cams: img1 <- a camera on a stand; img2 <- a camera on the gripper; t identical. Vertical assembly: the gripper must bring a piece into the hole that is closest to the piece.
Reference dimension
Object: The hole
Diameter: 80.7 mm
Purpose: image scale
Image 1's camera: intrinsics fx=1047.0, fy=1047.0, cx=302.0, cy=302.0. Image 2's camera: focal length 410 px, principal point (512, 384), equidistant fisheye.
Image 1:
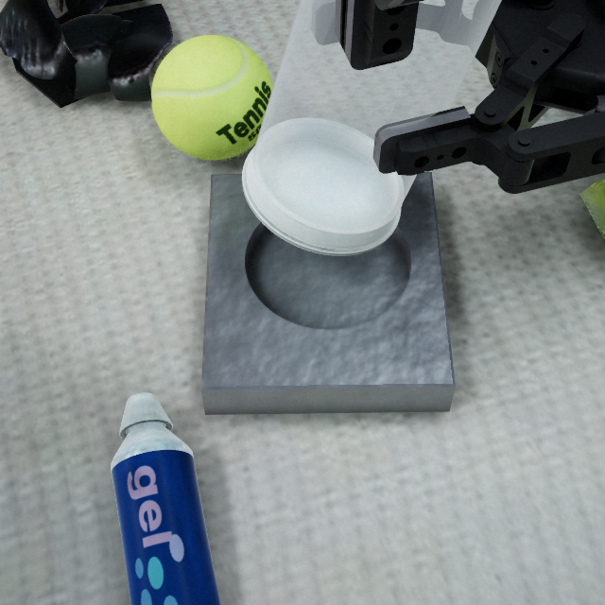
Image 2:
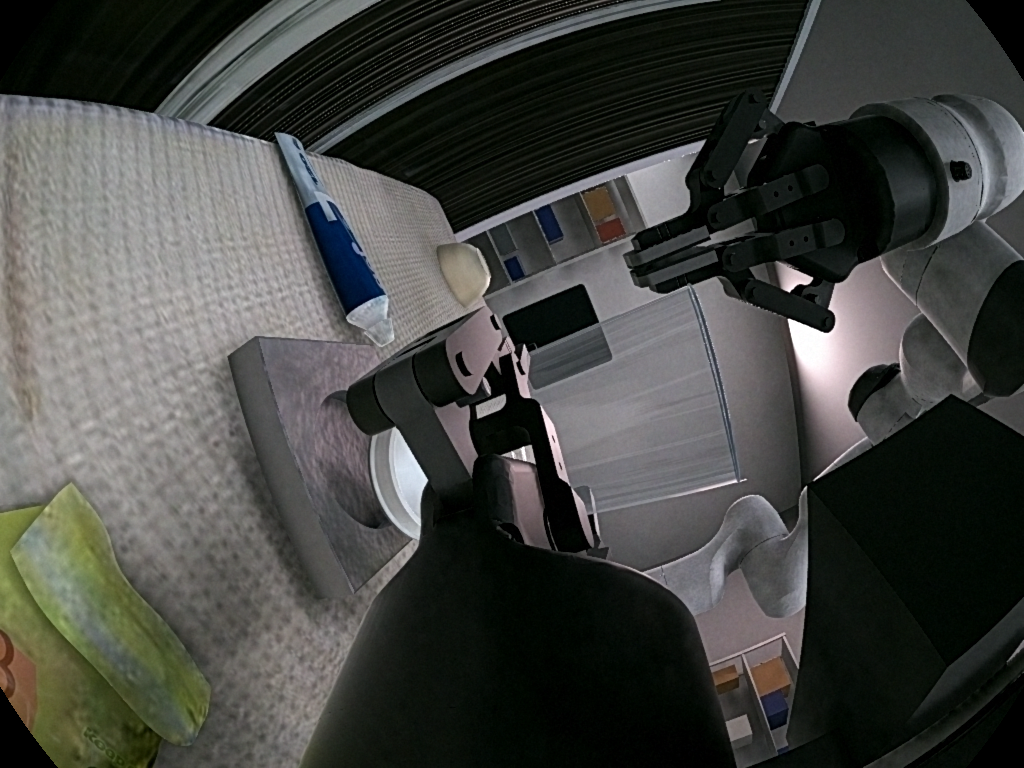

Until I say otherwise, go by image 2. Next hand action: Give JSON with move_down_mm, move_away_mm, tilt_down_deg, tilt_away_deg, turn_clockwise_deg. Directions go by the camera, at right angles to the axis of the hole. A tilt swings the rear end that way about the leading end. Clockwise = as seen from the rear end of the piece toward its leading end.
{"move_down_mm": -16.7, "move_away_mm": -4.1, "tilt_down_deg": -4, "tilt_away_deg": 15, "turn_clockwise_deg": 0}
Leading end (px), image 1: (321, 192)
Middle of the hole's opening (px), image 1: (328, 259)
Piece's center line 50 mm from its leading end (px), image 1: (353, 115)
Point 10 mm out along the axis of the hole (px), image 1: (328, 246)
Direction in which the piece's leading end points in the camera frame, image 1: [-0.26, 0.60, 0.76]
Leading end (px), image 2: (422, 469)
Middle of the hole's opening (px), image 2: (365, 458)
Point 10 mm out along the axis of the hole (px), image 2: (379, 452)
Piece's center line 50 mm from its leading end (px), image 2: (500, 452)
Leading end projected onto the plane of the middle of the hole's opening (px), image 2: (379, 484)
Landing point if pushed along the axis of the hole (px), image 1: (320, 231)
